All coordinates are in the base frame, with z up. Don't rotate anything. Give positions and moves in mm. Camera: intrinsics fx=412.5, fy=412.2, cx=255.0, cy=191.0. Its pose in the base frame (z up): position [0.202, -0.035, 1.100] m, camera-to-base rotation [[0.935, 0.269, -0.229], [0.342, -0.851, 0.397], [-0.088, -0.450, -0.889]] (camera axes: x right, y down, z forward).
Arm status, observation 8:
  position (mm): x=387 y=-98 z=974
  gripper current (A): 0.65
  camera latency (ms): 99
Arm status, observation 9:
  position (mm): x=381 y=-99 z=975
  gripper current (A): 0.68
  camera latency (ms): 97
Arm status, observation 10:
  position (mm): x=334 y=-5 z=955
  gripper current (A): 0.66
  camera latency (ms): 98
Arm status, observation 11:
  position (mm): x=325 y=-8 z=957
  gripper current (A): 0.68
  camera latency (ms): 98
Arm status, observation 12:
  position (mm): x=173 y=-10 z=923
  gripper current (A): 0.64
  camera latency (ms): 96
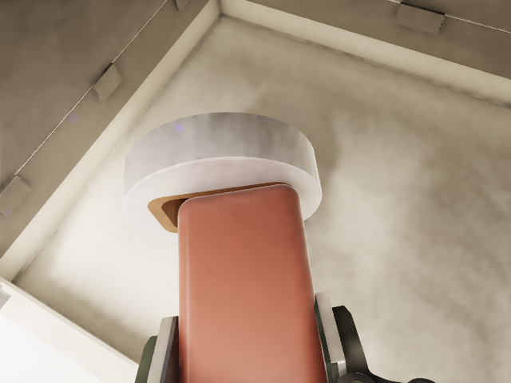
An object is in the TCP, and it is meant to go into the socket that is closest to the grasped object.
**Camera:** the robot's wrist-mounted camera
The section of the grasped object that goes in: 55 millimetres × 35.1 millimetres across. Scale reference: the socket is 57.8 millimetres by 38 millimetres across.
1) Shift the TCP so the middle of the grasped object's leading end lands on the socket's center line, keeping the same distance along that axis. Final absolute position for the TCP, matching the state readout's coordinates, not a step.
x=164 y=-14 z=910
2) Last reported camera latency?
96 ms
